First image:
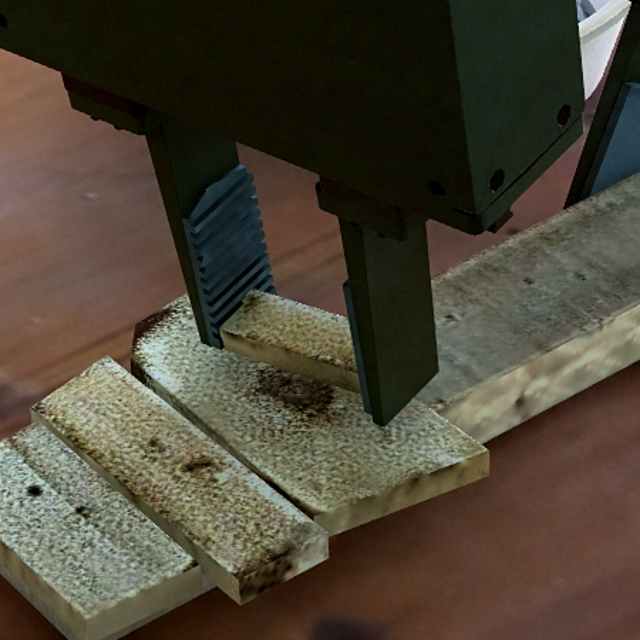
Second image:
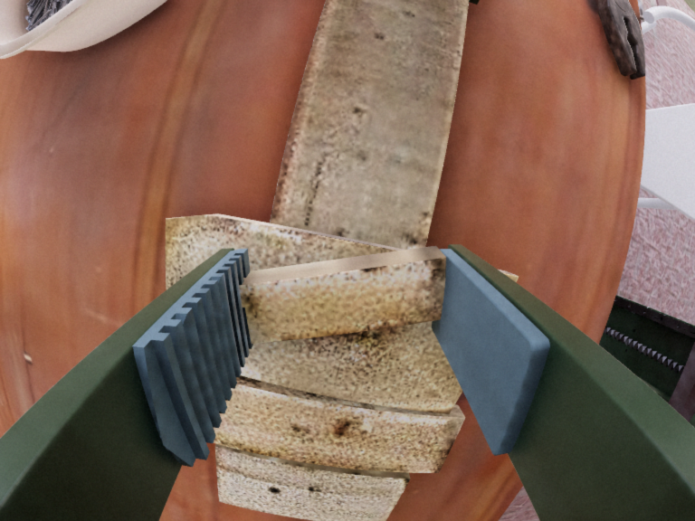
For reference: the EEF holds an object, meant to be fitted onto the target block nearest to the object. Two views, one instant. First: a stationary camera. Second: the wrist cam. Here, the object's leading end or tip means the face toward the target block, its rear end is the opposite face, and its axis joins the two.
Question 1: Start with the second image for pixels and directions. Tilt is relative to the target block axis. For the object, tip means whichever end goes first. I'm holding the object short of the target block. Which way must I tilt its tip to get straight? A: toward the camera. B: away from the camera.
B
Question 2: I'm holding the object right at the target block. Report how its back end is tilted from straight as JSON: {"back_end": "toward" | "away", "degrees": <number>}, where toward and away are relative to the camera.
{"back_end": "away", "degrees": 11}
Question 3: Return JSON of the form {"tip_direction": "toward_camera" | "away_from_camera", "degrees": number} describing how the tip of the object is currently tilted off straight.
{"tip_direction": "toward_camera", "degrees": 11}
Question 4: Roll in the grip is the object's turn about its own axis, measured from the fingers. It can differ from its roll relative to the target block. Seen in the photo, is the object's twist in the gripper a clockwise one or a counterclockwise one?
It's a counterclockwise twist.
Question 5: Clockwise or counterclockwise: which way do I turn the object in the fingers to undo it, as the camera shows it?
clockwise
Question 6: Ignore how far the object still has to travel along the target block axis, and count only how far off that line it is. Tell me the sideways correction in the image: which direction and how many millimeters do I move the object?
Left, 3.3 mm
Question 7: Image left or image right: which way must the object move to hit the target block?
Image left
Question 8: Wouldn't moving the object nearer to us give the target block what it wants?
No
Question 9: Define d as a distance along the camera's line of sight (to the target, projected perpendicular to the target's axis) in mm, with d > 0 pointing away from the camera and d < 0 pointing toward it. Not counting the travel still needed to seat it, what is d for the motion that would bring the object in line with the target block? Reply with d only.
11.1
